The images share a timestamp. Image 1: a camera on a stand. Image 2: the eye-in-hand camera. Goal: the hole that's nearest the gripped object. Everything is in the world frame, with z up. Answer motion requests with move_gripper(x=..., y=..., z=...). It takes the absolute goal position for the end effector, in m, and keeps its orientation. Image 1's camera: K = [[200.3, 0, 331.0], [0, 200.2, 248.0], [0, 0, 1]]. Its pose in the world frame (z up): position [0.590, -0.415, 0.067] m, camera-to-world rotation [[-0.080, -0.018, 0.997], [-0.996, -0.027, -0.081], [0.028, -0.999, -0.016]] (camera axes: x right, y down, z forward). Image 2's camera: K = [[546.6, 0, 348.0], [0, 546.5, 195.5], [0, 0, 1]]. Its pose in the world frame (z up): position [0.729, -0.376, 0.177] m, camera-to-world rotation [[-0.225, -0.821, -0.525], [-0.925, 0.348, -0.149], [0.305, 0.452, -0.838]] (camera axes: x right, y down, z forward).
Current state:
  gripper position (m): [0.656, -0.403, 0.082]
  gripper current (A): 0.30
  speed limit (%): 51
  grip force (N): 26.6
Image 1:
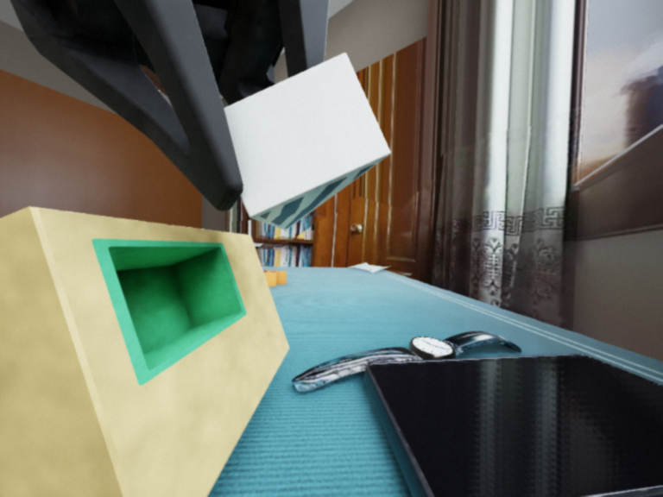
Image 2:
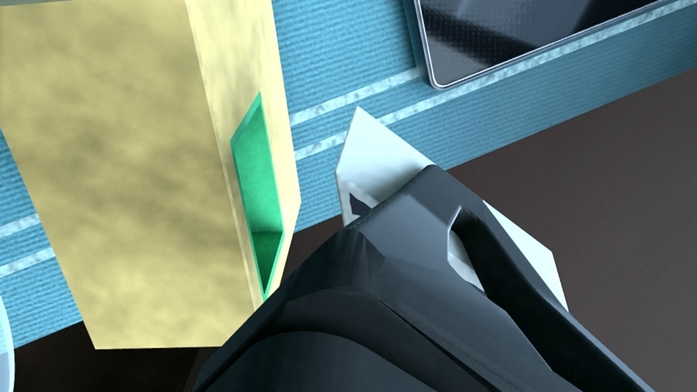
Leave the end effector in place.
move_gripper(x=0.656, y=-0.403, z=0.082)
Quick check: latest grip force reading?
26.6 N
